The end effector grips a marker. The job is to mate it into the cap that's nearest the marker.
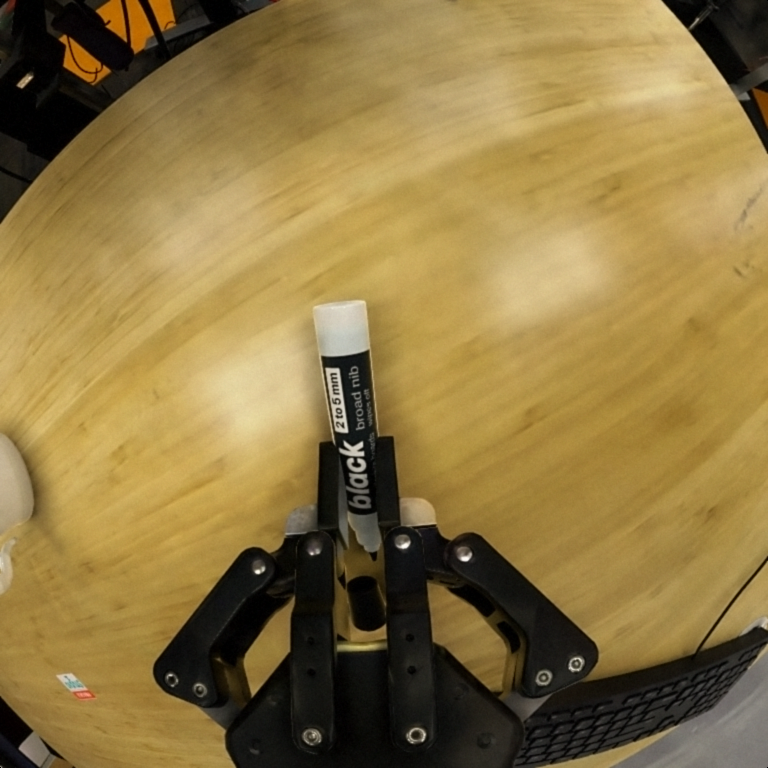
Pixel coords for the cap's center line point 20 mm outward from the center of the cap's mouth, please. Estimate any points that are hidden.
(353, 551)
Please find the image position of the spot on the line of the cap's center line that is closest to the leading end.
(356, 562)
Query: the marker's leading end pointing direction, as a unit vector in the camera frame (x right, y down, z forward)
[0.09, 0.95, 0.30]
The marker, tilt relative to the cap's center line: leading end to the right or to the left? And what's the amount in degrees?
2° left
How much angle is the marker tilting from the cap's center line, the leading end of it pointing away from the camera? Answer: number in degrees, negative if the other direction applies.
11
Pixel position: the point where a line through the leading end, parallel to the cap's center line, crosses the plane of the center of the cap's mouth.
(379, 581)
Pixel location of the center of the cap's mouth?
(361, 584)
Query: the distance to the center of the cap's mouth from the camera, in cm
18.5 cm
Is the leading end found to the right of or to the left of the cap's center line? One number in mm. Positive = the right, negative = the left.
8
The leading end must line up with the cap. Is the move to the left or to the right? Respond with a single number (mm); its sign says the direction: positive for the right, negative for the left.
-8
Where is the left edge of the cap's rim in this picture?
(348, 587)
